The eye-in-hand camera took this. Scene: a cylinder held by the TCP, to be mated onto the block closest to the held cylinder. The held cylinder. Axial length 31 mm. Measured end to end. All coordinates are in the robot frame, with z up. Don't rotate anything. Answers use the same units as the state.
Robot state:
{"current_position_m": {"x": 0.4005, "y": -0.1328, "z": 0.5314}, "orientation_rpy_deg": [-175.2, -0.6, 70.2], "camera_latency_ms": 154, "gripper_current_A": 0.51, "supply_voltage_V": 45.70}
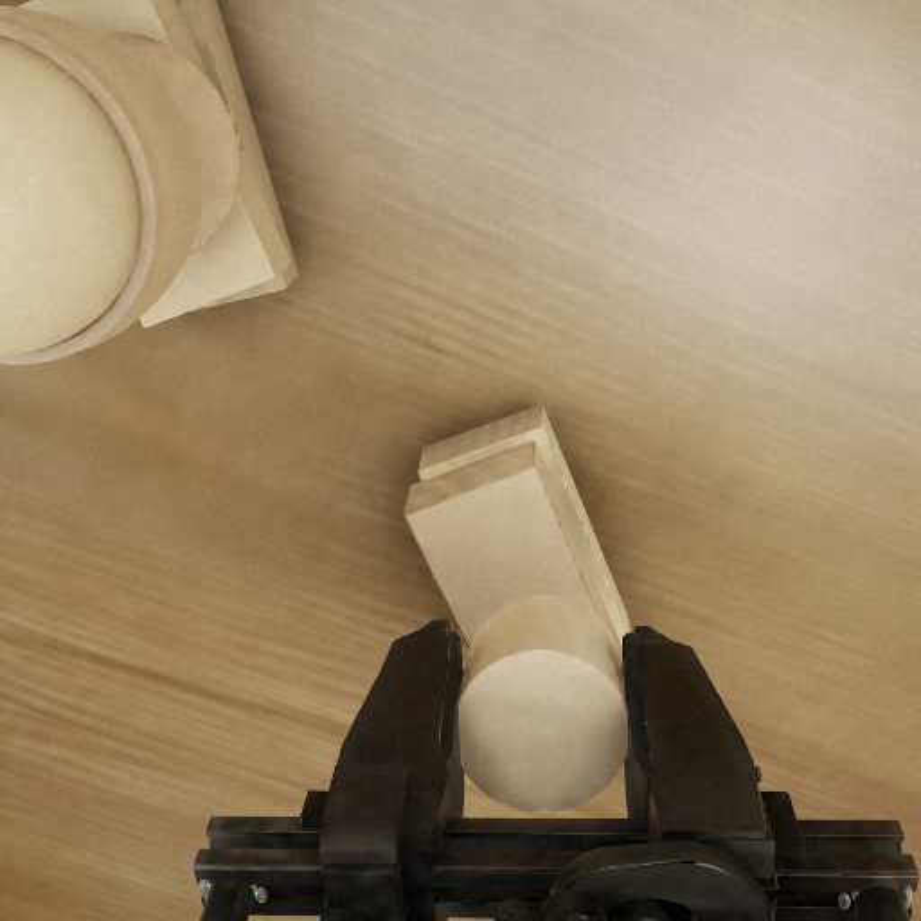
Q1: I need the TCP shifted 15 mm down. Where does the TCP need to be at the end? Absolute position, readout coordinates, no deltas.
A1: {"x": 0.4005, "y": -0.1328, "z": 0.5164}

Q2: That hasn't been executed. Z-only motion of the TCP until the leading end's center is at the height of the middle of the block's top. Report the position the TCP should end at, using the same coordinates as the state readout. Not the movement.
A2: {"x": 0.4005, "y": -0.1328, "z": 0.5057}

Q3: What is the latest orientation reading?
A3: [-175.2, -0.6, 70.2]
